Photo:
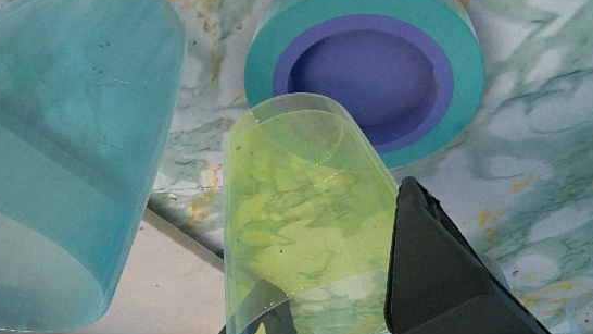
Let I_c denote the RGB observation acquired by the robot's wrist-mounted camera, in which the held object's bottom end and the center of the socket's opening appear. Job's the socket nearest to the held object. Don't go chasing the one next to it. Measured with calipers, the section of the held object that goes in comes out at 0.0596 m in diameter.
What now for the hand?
Tilt the held object's tail end 20 degrees left and 4 degrees towards the camera, pivoting on its leading end. Move the held object 29.3 mm right and 19.6 mm towards the camera. Then slide it straight in.
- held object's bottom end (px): (288, 137)
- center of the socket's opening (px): (361, 94)
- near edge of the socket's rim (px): (371, 29)
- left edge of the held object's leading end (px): (225, 148)
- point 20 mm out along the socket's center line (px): (361, 127)
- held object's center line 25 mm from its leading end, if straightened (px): (281, 182)
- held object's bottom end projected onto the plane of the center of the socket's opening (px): (290, 122)
